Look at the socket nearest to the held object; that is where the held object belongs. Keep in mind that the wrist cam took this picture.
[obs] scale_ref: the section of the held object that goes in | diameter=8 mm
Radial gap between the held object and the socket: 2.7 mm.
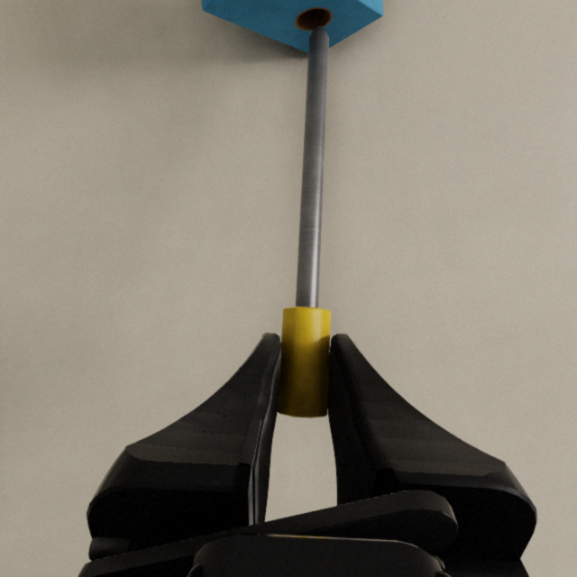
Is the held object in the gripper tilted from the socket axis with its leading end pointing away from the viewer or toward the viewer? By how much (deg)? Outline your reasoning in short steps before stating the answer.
If it were straight, the held object would be seen about 63° from end-on
It's seen about 44° from end-on
Its rear end leans 63 - 44 = 19° toward the viewer, so its leading end points away from the viewer
=> Away, 19°

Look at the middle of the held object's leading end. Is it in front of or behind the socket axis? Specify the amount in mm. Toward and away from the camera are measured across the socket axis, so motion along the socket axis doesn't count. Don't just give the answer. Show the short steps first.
Leading end at [319, 30], socket at [313, 19]
Gap along the axis ≈ 4.4 mm
Pushed straight in, it lands at [318, 19]
Its miss has a component of 0.4 px away from the viewer
Scale that way ≈ 1.46 px/mm
Offset = 0.4 / 1.46 = 0.3 mm
=> Behind, 0.3 mm

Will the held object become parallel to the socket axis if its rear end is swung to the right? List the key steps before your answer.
Leading end at [319, 30]
50 mm back along its center line: [314, 143]
If it were straight, that would be at [331, 158]
The difference has a component of 15.3 px to the left
At about 2.52 px/mm, that's 15.3 / 2.52 = 6.1 mm
Its rear end leans asin(6.1 / 50) = 7° that way, so its leading end points to the right
=> Yes
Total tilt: 21°
